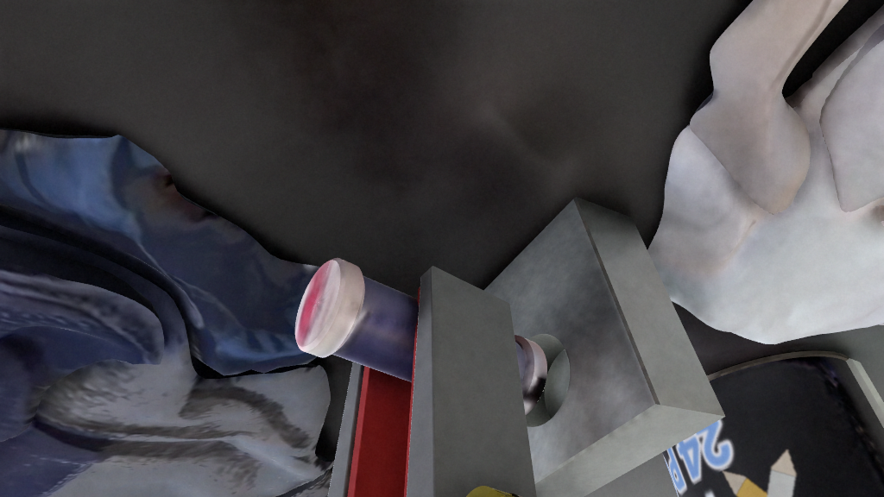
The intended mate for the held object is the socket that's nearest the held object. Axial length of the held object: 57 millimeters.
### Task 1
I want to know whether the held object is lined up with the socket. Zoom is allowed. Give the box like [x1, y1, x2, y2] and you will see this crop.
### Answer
[270, 37, 730, 497]
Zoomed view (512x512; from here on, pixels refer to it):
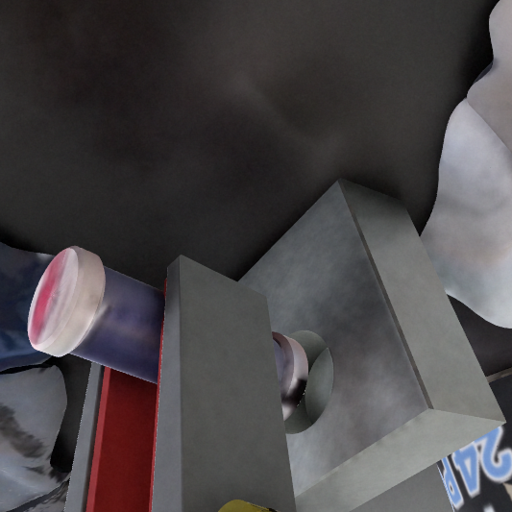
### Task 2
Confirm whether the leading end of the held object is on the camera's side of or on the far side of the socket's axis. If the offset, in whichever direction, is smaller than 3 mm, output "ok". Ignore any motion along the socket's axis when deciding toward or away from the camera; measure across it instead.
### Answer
camera's side
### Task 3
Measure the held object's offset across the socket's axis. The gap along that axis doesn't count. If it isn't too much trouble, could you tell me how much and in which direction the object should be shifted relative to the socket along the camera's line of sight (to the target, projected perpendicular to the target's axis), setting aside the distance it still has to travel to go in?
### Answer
8.3 mm away from the camera
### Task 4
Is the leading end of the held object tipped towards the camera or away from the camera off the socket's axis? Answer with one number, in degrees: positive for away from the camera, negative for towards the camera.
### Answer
2
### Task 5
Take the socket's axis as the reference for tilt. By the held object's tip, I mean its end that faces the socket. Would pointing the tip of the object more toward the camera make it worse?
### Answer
No
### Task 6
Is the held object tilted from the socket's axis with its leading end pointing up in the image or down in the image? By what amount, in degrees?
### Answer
5° down
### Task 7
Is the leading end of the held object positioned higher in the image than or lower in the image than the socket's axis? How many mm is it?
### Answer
1.1 mm lower
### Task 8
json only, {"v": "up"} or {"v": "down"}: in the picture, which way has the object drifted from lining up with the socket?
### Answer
{"v": "down"}
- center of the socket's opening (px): (295, 381)
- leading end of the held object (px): (275, 382)
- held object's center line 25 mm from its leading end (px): (188, 357)
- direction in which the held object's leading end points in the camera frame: [0.81, 0.32, 0.49]
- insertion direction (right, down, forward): [0.84, 0.24, 0.48]
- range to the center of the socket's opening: 18.1 cm
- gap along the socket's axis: 12.6 mm
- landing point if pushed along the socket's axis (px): (317, 390)
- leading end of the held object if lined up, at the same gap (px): (255, 374)
